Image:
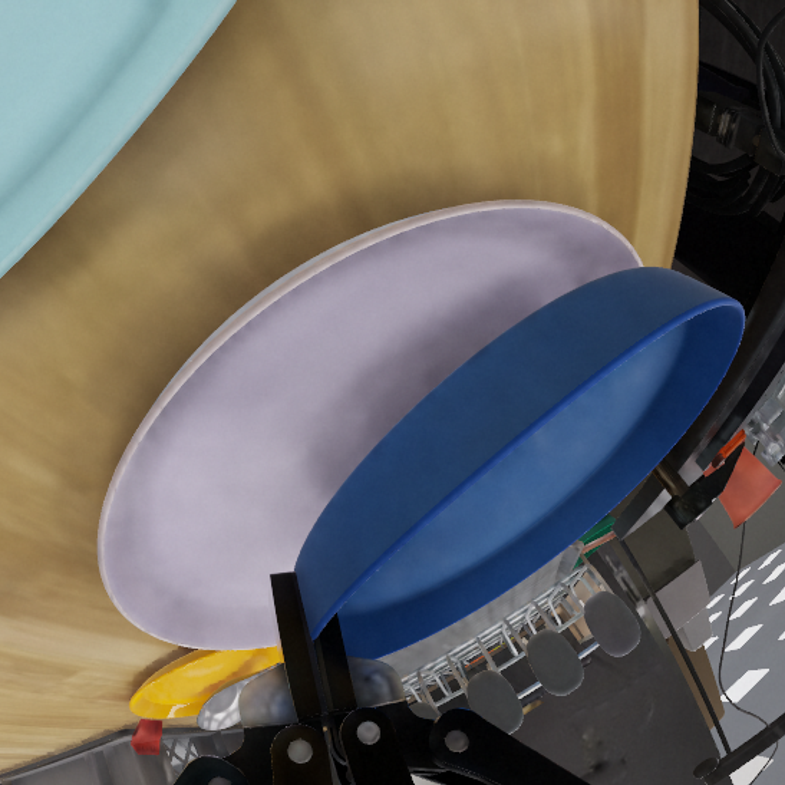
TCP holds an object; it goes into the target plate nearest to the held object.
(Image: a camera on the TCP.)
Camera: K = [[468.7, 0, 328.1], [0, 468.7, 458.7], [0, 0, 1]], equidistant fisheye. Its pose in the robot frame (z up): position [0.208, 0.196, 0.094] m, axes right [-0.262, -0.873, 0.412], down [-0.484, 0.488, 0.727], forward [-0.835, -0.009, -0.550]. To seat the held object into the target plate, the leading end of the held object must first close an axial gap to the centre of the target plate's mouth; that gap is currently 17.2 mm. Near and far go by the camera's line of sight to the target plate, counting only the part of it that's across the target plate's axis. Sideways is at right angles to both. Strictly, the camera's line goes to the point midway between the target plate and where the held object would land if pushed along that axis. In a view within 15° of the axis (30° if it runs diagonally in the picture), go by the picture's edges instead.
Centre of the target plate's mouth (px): (426, 504)
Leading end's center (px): (516, 474)
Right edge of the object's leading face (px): (677, 337)
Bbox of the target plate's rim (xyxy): [104, 210, 648, 646]
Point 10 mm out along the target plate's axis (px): (439, 524)
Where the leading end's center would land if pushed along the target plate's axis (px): (489, 440)

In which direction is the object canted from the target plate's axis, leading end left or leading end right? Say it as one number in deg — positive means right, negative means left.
-1

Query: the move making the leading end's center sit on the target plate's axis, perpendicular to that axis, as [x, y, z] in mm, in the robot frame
[-22.0, 29.5, 0.0]

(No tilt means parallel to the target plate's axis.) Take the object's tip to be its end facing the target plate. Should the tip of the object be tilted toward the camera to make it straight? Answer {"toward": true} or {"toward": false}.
{"toward": false}

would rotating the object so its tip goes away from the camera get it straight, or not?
yes

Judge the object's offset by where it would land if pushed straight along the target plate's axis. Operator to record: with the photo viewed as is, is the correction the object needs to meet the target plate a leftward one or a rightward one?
Leftward

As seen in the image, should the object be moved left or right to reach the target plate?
Left

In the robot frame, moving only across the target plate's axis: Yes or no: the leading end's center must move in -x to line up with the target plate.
Yes

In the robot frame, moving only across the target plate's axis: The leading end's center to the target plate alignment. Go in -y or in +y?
+y

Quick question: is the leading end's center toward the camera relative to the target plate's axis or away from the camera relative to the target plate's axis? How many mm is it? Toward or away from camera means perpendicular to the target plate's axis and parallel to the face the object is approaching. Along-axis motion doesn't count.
Toward, 13.9 mm

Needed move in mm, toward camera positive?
-13.9 mm
